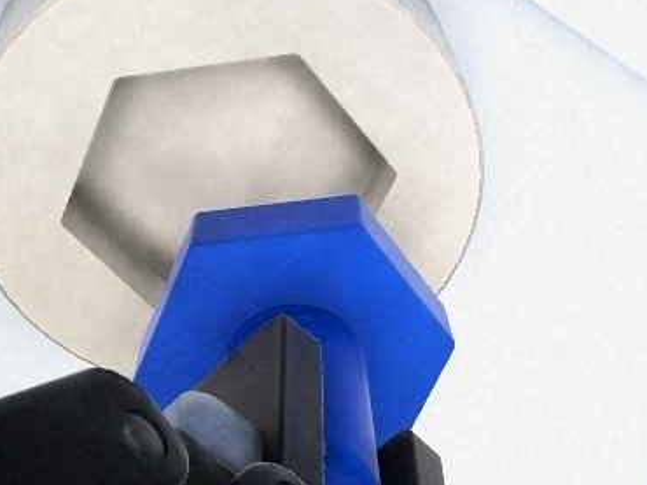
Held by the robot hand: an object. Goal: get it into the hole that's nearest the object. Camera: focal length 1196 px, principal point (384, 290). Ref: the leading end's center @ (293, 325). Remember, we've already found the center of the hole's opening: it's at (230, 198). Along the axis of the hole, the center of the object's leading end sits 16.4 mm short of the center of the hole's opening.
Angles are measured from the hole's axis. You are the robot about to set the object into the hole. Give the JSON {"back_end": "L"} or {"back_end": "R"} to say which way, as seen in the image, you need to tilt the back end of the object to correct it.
{"back_end": "R"}
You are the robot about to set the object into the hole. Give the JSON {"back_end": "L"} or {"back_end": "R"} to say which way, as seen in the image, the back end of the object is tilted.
{"back_end": "L"}
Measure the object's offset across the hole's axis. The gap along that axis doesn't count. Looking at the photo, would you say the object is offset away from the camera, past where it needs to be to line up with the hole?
Yes
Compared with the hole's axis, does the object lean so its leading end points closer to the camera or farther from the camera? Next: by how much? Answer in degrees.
Farther, 10.7°
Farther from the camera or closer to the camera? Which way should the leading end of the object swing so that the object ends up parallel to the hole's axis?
Closer
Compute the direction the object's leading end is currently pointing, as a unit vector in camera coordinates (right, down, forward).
[-0.08, -0.43, 0.90]
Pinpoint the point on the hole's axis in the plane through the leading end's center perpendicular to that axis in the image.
(233, 252)
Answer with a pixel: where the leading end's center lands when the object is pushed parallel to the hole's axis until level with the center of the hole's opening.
(287, 270)
